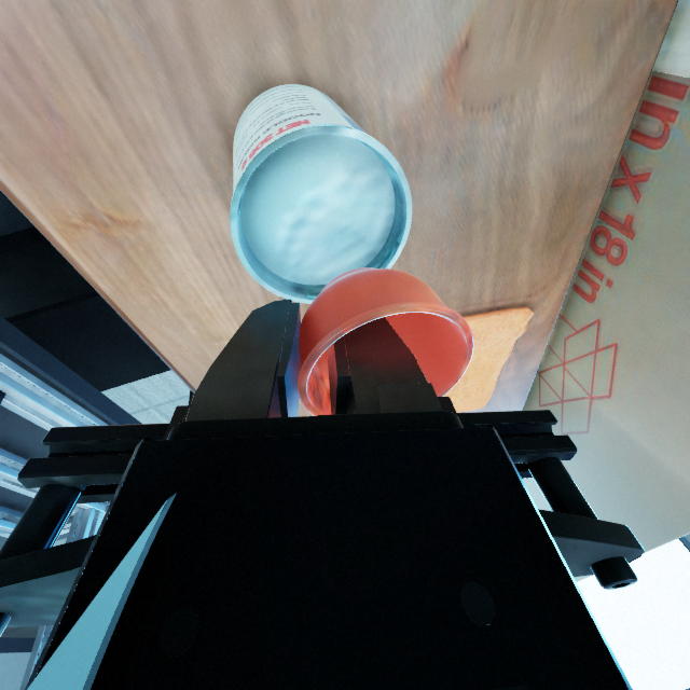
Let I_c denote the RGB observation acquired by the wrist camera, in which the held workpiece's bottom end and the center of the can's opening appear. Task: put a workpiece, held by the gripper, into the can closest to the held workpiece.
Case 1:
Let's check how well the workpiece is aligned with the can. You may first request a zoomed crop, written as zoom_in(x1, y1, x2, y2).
zoom_in(40, 70, 460, 490)
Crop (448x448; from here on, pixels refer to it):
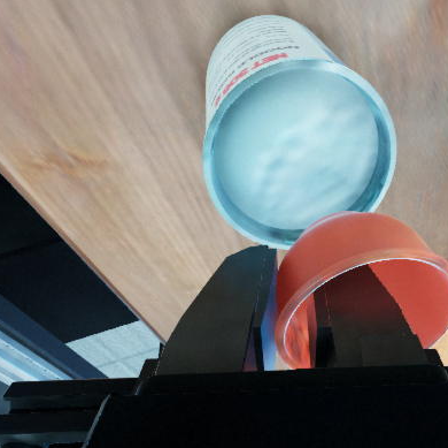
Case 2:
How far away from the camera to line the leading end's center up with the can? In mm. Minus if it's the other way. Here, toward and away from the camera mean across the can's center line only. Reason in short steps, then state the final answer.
Leading end at x=338, y=249, can at x=304, y=172
Gap along the axis ≈ 27.1 mm
Pushed straight in, it lands at x=319, y=203
Its miss has a component of 33.6 px away from the camera
Scale that way ≈ 2.6 px/mm
Offset = 33.6 / 2.6 = 12.9 mm
Answer: -12.9
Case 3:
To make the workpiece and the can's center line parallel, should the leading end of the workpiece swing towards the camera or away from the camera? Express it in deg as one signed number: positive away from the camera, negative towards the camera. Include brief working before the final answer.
Leading end at x=338, y=249
10 mm back along its center line: x=347, y=271
If it were straight, that would be at x=347, y=271
The difference has a component of 0.1 px towards the camera
At about 2.49 px/mm, that's 0.1 / 2.49 = 0.0 mm
Its rear end leans asin(0.0 / 10) = 0° that way
Answer: 0
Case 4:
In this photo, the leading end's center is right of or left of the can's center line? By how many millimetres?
0.7 mm right
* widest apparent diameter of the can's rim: 184 px
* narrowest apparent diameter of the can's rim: 172 px
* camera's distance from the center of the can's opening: 12.5 cm
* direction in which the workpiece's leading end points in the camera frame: [-0.23, -0.69, 0.69]
